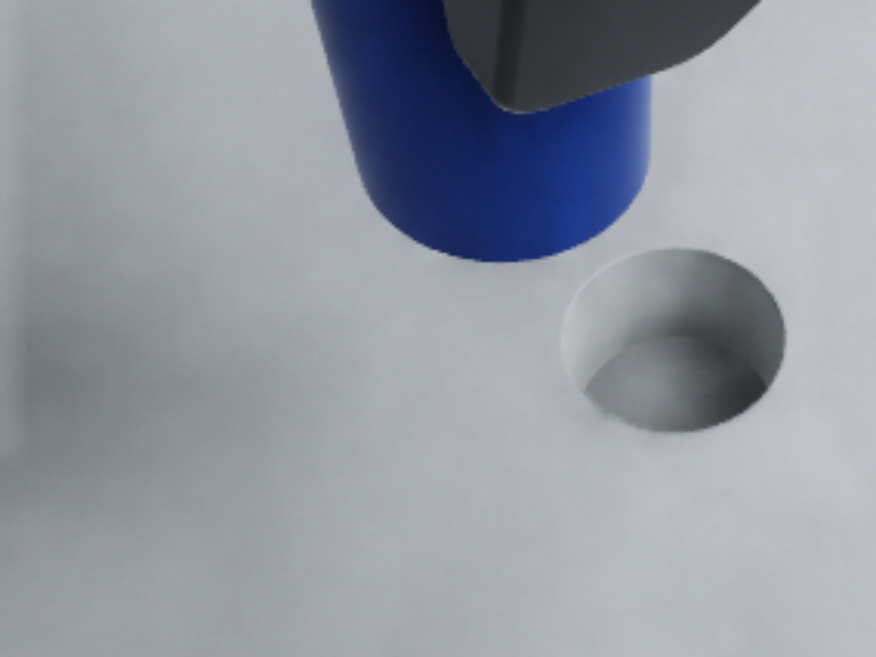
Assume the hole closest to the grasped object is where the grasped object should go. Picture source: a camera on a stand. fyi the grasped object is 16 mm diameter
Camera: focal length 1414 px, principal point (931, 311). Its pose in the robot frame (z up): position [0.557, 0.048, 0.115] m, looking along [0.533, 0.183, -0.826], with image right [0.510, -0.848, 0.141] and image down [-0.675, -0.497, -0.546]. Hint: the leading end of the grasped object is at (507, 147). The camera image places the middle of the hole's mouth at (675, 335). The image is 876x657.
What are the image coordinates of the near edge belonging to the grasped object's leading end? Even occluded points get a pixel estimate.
(513, 267)

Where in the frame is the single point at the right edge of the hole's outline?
(784, 326)

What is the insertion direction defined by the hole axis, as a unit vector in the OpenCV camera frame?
[-0.14, 0.55, 0.83]

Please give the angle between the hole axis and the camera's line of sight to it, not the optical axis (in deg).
32 deg

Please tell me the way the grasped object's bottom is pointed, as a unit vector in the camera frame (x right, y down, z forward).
[-0.18, 0.50, 0.85]

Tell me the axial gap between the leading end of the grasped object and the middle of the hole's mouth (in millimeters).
29.9 mm

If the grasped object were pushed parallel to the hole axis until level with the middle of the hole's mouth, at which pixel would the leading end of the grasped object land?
(550, 406)

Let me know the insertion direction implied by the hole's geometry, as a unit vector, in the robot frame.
[0.00, 0.00, -1.00]

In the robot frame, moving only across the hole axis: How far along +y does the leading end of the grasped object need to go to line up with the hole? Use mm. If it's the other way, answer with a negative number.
-3.7

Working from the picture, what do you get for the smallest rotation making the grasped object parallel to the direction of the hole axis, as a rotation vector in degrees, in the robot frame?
[-3, 1, 0]

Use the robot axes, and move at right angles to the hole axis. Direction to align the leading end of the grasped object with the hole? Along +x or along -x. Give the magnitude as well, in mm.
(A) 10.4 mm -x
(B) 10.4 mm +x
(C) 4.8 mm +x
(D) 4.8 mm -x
B

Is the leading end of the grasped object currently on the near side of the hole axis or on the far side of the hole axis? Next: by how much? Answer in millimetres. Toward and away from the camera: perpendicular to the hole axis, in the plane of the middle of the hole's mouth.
Near side, 5.2 mm

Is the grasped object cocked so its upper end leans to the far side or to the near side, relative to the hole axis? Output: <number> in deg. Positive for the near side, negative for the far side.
3
